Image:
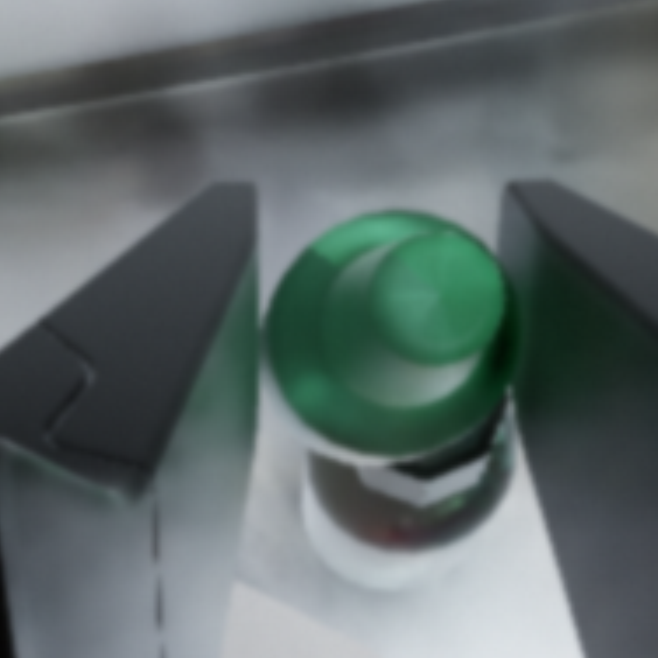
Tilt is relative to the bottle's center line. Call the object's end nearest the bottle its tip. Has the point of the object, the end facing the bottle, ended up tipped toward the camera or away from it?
Away from it

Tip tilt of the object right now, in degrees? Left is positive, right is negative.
+6°

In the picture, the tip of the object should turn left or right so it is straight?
right

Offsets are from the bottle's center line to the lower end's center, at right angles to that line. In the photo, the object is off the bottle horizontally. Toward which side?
The left side

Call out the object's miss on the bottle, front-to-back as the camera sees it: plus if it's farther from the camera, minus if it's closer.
+0.7 mm
